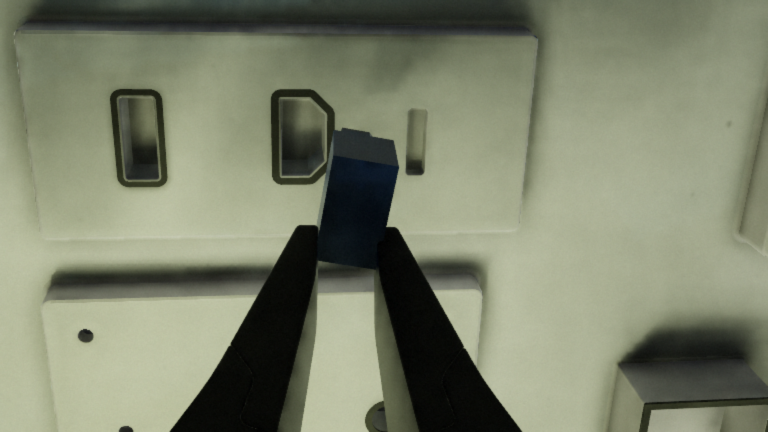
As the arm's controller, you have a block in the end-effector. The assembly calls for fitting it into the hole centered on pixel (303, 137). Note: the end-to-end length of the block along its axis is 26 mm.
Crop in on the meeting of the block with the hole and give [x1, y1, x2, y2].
[240, 30, 440, 230]
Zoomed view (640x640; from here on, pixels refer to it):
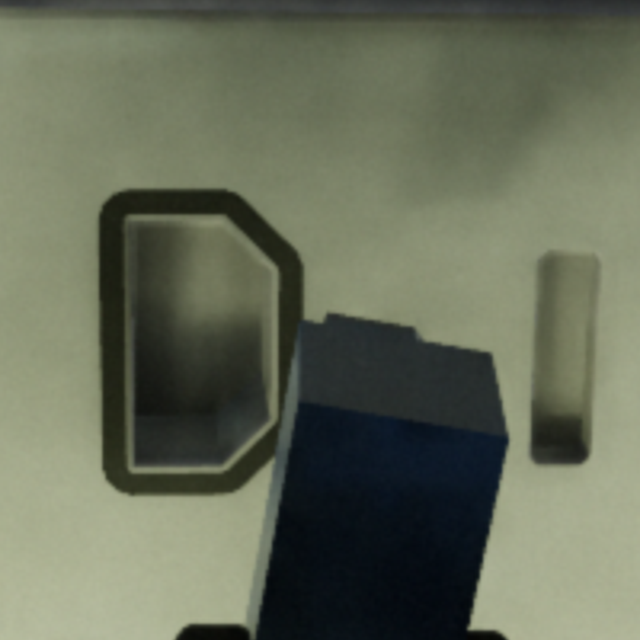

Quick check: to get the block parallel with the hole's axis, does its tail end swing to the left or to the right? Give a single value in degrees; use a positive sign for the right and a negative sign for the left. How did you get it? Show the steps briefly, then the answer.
Leading end at (363, 440)
20 mm back along its center line: (368, 550)
If it were straight, that would be at (392, 551)
The difference has a component of 23.5 px to the left
At about 16.76 px/mm, that's 23.5 / 16.76 = 1.4 mm
Its tail end leans asin(1.4 / 20) = 4° that way, so its leading end points to the right
Answer: 4

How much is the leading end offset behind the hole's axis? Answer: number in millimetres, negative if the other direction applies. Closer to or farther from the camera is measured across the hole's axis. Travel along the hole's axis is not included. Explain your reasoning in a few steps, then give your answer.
Leading end at (363, 440), hole at (202, 345)
Gap along the axis ≈ 20.7 mm
Pushed straight in, it lands at (338, 347)
Its miss has a component of 26.6 px away from the viewer
Scale that way ≈ 13.08 px/mm
Offset = 26.6 / 13.08 = 2.0 mm
Answer: 2.0
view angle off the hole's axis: 17°
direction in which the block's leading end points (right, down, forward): [-0.05, -0.38, 0.92]
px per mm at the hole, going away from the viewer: 13.2
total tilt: 4°
